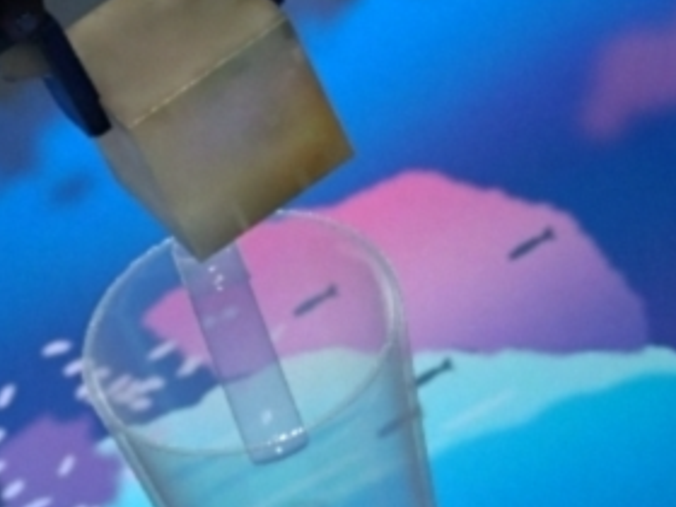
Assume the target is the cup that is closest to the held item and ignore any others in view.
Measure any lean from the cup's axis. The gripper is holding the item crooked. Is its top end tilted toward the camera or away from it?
away
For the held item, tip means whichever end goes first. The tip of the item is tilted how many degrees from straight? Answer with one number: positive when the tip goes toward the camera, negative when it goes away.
+5°
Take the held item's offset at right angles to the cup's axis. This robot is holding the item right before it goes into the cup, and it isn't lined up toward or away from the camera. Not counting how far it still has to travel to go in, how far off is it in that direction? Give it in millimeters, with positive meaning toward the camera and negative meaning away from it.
+7.5 mm
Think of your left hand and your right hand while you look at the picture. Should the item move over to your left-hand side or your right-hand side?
It should move over to the left-hand side.
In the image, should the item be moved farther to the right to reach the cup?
No
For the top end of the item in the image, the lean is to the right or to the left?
left
